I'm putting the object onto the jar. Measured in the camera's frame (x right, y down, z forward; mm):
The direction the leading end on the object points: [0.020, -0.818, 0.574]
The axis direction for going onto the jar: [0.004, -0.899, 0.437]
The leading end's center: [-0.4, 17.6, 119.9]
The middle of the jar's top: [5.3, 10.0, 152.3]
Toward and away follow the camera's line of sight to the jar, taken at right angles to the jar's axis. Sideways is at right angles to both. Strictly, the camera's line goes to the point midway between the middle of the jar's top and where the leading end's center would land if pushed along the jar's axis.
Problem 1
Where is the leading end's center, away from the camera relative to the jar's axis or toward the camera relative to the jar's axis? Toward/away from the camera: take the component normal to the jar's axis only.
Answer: Toward
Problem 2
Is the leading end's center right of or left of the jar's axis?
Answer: Left
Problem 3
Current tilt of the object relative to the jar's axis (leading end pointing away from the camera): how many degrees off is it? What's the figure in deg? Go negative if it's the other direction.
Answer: 9
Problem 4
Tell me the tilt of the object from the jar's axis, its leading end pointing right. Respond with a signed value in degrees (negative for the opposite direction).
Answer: 1
